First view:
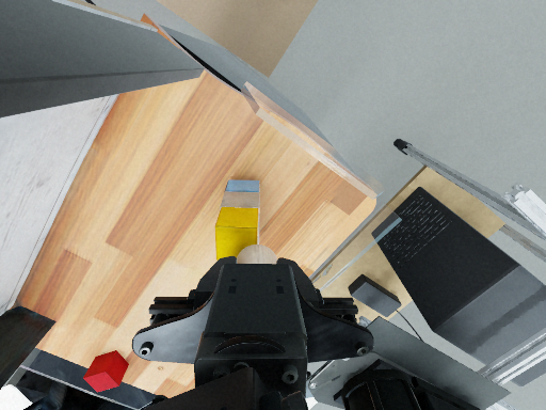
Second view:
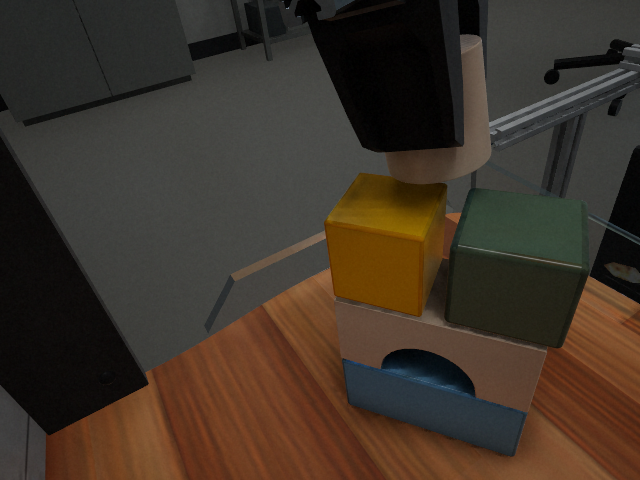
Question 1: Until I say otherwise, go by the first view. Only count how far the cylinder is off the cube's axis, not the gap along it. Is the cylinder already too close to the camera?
No
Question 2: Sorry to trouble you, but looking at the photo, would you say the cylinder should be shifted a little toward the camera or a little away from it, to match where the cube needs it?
toward
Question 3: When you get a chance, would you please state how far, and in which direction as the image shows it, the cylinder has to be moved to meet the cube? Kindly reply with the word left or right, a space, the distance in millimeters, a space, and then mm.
left 15 mm
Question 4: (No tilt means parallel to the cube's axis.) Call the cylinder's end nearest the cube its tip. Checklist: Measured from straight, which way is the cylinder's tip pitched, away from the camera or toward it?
The tip is pitched 11.0° away from the camera.
